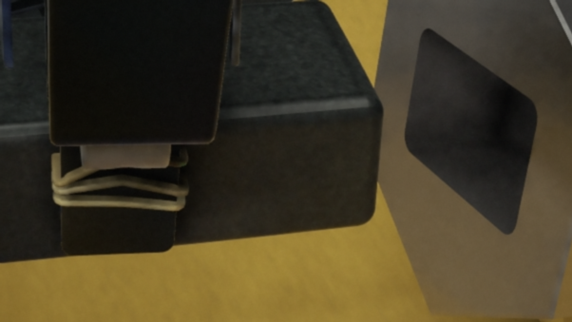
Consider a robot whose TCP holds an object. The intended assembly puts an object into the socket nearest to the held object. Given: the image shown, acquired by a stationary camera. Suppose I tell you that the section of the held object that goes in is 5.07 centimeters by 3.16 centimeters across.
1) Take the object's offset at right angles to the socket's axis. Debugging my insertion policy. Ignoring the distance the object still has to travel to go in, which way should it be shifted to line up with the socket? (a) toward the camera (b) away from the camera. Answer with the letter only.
b
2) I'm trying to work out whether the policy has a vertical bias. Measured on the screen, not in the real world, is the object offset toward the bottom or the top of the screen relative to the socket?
Top
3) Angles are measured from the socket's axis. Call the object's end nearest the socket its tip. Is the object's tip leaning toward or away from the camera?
It's leaning toward the camera.
